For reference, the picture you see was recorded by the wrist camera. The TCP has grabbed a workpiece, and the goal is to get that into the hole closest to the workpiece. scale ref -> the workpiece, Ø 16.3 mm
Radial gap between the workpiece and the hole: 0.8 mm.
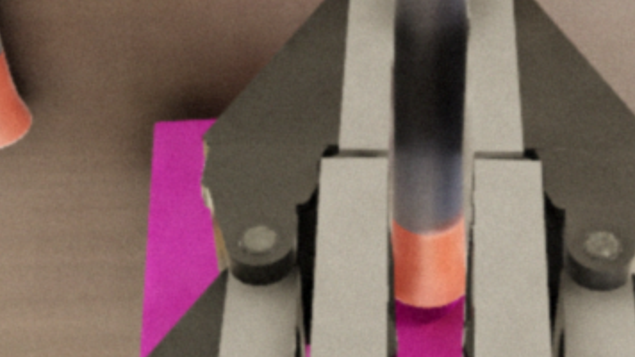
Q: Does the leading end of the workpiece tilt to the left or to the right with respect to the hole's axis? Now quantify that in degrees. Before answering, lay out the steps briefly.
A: Leading end at (427, 270)
50 mm back along its center line: (429, 58)
If it were straight, that would be at (433, 20)
The difference has a component of 3.0 px to the left
At about 6.92 px/mm, that's 3.0 / 6.92 = 0.4 mm
Its back end leans asin(0.4 / 50) = 0° that way
Answer: 0°
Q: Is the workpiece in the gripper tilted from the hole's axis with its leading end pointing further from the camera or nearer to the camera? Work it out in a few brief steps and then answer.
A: If it were straight, the workpiece would be seen about 47° from end-on
It's seen about 37° from end-on
Its back end leans 47 - 37 = 10° nearer to the camera, so its leading end points further from the camera
Answer: Further
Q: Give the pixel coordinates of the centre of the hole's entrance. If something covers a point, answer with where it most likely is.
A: (407, 289)
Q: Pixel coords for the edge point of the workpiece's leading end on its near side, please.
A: (426, 310)
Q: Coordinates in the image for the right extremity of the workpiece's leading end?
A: (475, 271)
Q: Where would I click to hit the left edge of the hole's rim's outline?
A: (354, 288)
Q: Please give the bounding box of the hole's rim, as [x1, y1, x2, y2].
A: [354, 253, 460, 326]
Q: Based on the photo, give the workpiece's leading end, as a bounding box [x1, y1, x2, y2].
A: [378, 233, 475, 310]
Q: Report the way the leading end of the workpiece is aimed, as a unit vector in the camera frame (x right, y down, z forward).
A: [0.00, 0.66, 0.75]
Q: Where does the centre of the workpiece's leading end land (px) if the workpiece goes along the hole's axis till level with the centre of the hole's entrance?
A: (426, 287)
